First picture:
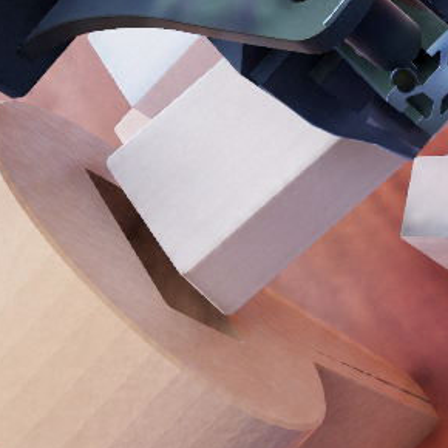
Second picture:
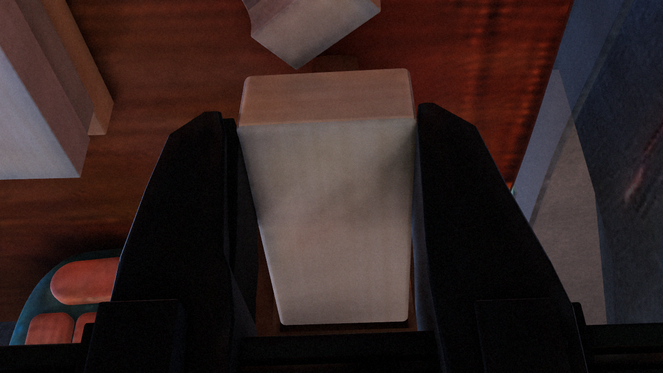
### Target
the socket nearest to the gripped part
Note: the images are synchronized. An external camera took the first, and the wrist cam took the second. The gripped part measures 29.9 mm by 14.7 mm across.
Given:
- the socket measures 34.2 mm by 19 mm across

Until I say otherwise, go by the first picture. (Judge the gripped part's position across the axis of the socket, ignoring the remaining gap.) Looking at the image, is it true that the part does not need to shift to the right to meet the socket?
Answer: No
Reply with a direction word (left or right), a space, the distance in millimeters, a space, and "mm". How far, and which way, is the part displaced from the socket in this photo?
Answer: left 1.4 mm
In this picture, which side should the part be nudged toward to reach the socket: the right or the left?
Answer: It should be nudged toward the right.
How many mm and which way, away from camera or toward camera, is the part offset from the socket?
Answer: 1.9 mm toward the camera.
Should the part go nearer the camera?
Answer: No
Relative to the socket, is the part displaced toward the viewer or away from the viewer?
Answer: Toward the viewer
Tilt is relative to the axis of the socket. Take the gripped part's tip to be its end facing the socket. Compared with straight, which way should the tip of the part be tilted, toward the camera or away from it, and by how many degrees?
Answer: Away from the camera, 9°
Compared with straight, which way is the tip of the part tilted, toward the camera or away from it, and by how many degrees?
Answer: Toward the camera, 9°
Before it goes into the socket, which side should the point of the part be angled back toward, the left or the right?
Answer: It should be angled back toward the right.
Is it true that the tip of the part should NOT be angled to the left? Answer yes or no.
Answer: yes
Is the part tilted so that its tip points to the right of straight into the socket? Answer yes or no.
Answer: no
